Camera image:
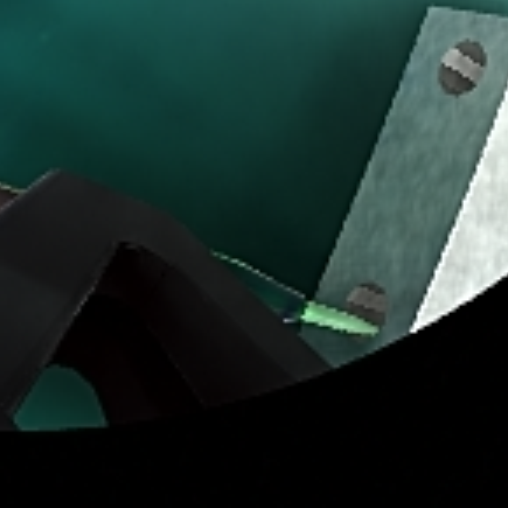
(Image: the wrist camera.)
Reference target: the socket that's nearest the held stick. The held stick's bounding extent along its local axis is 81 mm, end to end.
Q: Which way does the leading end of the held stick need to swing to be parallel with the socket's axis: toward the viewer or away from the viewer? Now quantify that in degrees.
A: Away, 2.5 degrees
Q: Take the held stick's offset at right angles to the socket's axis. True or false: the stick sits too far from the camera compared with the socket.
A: False
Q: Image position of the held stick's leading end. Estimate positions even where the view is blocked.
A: (374, 330)
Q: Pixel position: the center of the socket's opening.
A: (364, 311)
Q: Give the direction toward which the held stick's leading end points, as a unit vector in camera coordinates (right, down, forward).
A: [0.81, 0.28, 0.51]
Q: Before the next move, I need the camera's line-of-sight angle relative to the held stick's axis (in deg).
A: 44.6 degrees
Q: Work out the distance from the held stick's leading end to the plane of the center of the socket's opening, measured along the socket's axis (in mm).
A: 2 mm
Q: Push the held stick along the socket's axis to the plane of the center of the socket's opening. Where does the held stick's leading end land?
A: (386, 334)
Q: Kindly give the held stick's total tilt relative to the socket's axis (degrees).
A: 2.8 degrees
